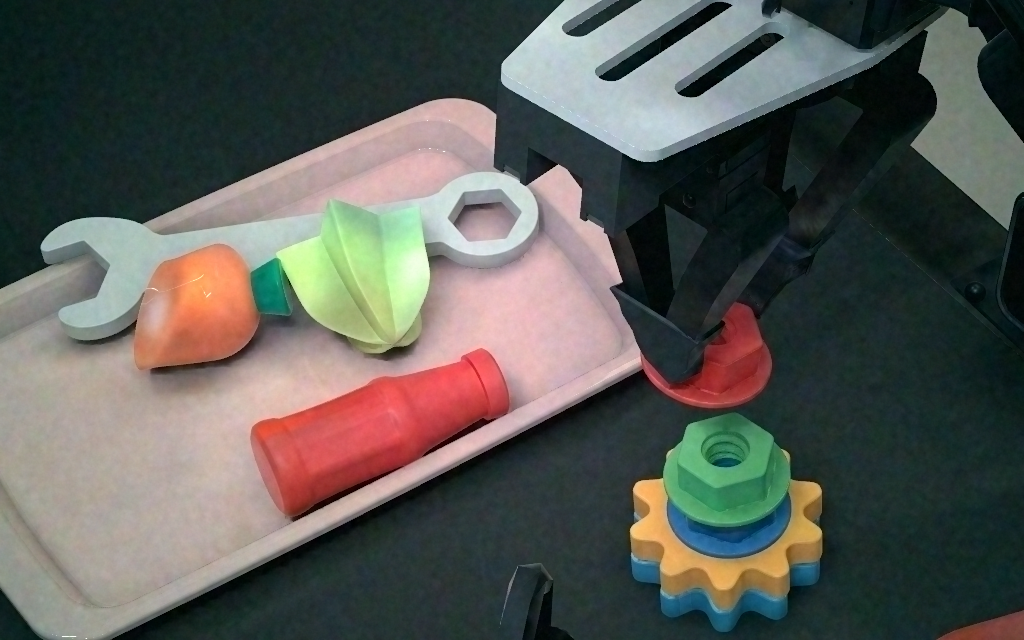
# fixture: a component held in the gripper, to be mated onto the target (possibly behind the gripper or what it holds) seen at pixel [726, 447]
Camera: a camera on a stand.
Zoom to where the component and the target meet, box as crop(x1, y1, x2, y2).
crop(550, 270, 820, 540)
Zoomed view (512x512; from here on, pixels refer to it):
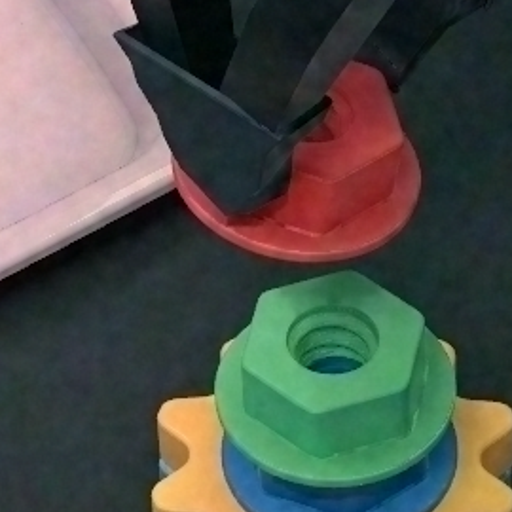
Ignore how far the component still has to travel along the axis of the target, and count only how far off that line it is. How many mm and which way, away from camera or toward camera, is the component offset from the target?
7 mm away from the camera.
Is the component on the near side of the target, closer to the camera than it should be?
No
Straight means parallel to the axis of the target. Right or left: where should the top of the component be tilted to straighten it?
left
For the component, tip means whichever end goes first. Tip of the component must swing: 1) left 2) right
2
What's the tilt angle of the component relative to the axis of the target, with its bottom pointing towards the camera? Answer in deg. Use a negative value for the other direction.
2
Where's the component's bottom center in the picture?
(294, 173)
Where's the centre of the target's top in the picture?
(334, 337)
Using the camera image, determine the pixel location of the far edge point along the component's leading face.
(291, 86)
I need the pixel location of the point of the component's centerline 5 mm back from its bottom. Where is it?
(299, 148)
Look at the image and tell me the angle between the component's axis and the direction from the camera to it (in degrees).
46°
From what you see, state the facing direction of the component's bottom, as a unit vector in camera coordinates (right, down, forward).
[-0.08, 0.71, 0.70]
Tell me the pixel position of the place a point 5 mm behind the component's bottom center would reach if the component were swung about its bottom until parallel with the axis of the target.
(293, 148)
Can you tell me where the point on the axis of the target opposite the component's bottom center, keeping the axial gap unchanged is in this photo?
(330, 210)
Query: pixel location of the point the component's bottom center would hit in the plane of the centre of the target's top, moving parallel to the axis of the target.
(299, 300)
